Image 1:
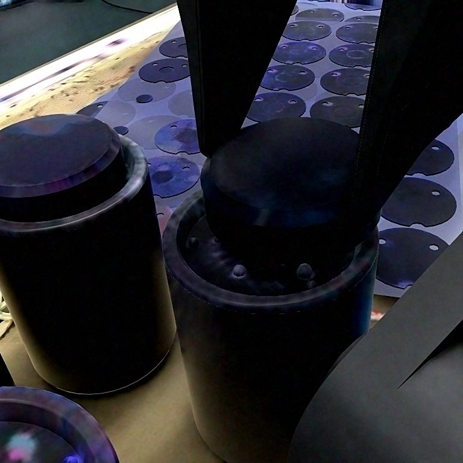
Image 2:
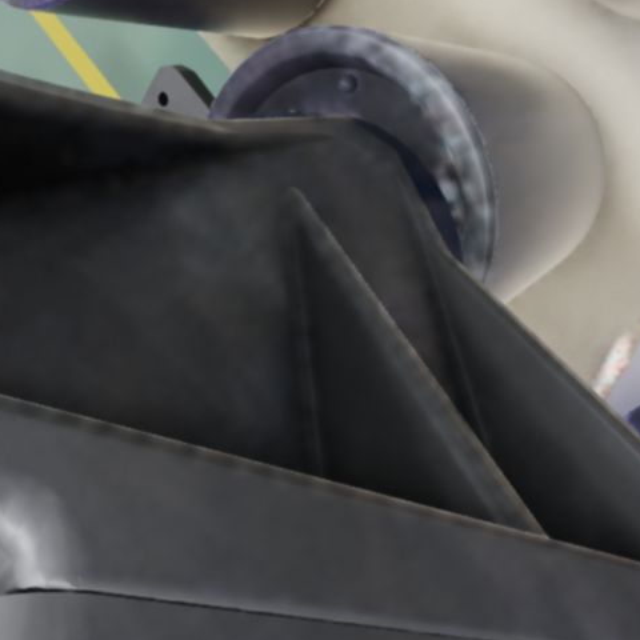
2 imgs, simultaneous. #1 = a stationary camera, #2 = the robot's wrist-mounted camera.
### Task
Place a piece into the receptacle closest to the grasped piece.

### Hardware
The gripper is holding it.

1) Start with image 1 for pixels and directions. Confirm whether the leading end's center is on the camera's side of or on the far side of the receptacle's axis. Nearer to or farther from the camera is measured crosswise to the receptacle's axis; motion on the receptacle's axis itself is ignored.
Far side

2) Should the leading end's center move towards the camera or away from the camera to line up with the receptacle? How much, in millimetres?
Towards, 6.2 mm
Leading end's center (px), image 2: [323, 268]
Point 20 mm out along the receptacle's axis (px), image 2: [255, 232]
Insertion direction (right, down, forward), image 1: [0.07, 0.78, 0.63]

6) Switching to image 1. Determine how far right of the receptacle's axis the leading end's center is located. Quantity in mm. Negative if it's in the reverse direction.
8.2
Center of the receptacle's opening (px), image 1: [268, 228]

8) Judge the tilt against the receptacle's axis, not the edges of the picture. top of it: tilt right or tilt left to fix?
right
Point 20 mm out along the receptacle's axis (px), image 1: [266, 178]
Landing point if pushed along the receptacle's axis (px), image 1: [292, 216]
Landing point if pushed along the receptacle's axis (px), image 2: [339, 262]
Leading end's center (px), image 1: [292, 203]
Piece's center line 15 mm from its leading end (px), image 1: [290, 166]

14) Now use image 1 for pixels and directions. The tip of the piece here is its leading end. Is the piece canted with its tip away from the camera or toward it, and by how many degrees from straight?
Tip away from the camera, 2°

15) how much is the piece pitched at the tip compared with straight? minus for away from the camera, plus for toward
-2°
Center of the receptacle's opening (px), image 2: [319, 216]

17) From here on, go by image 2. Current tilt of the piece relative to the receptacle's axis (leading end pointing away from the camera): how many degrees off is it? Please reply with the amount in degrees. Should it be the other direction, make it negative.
-1
